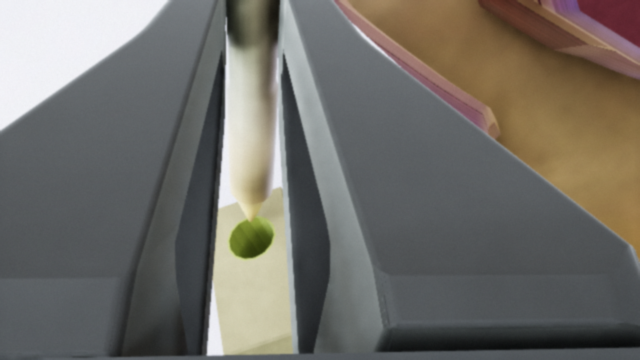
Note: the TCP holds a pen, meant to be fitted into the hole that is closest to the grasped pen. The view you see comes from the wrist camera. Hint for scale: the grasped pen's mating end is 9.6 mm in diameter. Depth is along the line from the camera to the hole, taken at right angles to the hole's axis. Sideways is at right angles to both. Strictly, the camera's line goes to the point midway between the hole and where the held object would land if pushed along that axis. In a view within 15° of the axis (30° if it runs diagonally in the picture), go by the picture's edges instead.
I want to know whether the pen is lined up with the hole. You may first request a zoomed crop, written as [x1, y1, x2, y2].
[160, 130, 310, 280]
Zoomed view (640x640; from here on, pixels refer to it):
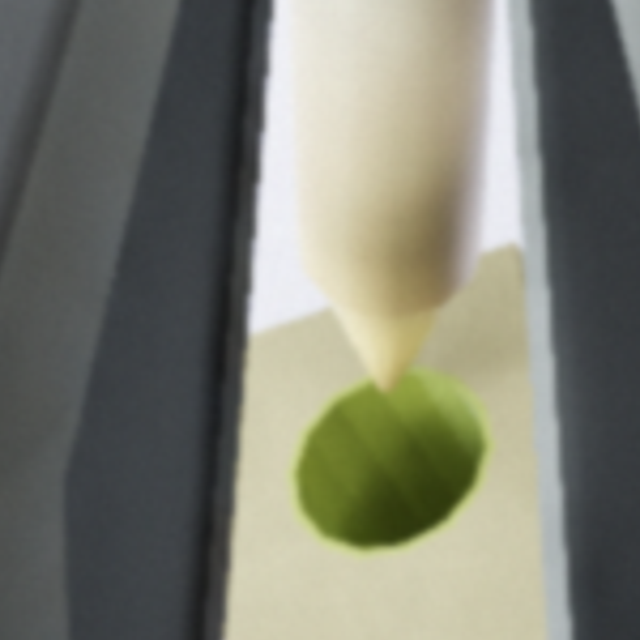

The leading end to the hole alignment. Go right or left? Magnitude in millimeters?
Left, 2.3 mm

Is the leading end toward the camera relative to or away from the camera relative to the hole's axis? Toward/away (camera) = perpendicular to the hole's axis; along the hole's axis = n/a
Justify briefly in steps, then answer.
Leading end at [387, 383], hole at [389, 460]
Gap along the axis ≈ 1.2 mm
Pushed straight in, it lands at [394, 393]
Its miss has a component of 51.6 px away from the camera
Scale that way ≈ 14.53 px/mm
Offset = 51.6 / 14.53 = 3.6 mm
Final answer: Away
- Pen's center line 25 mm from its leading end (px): [390, 99]
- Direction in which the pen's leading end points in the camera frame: [-0.09, 0.59, 0.80]
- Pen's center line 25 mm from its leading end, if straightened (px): [209, 122]
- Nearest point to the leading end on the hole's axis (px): [382, 449]
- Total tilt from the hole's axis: 20°
